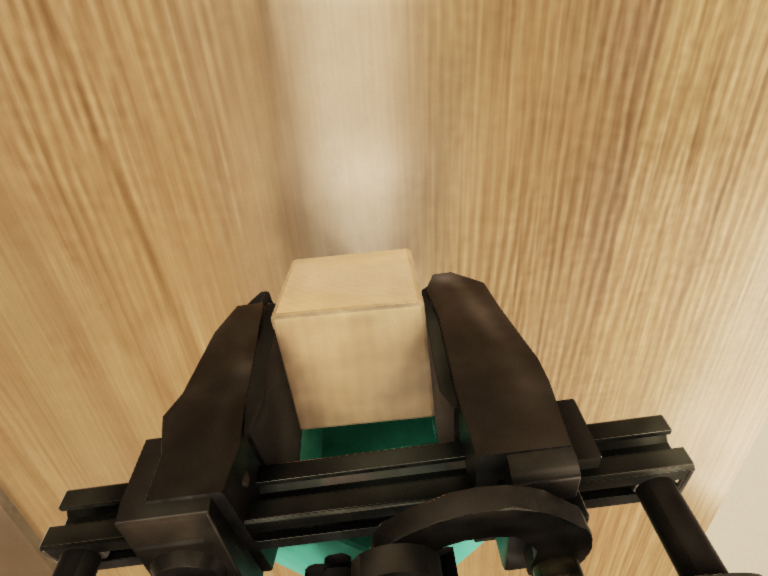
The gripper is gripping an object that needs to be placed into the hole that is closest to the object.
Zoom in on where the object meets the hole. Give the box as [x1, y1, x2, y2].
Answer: [220, 230, 510, 520]
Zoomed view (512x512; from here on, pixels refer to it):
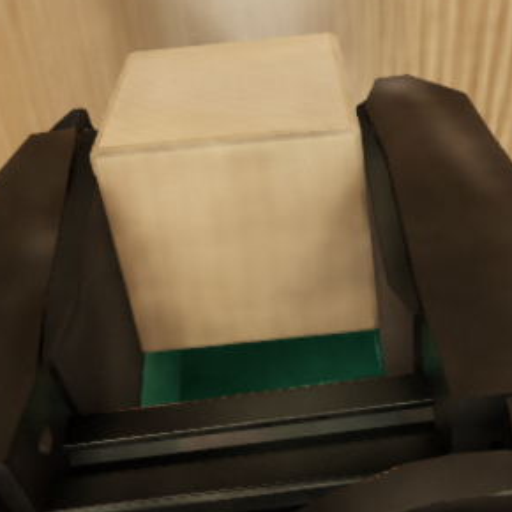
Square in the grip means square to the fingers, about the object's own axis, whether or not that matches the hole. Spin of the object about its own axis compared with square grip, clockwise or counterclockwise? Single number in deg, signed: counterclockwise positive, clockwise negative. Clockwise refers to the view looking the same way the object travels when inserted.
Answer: -1
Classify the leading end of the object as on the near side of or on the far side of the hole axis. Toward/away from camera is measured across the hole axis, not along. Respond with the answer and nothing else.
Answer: far side
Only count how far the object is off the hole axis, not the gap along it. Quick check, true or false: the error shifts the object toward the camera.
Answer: False
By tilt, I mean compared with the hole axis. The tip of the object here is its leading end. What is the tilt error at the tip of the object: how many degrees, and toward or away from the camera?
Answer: 6° toward the camera
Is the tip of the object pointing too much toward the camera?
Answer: Yes
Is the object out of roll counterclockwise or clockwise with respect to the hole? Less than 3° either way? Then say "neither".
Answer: neither
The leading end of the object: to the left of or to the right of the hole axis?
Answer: right
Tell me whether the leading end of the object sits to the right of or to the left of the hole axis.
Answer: right
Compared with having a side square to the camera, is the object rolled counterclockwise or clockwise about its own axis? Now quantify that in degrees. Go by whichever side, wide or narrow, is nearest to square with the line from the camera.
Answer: 6° clockwise
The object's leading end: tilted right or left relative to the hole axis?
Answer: left
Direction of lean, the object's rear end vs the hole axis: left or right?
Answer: right
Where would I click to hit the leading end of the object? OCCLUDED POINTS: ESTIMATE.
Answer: (260, 273)
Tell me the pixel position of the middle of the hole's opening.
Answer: (255, 305)
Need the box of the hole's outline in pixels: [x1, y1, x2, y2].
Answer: [134, 218, 381, 414]
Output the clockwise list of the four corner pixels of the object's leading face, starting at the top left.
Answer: (165, 227), (358, 207), (381, 331), (137, 356)
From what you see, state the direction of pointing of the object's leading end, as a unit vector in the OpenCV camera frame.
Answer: [0.11, 0.91, 0.41]
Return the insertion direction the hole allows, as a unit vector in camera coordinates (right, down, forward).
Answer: [0.18, 0.84, 0.51]
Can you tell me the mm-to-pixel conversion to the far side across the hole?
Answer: 4.9
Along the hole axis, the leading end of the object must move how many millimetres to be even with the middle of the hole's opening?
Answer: 4.3 mm
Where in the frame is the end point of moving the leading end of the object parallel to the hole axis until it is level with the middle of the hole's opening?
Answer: (266, 295)
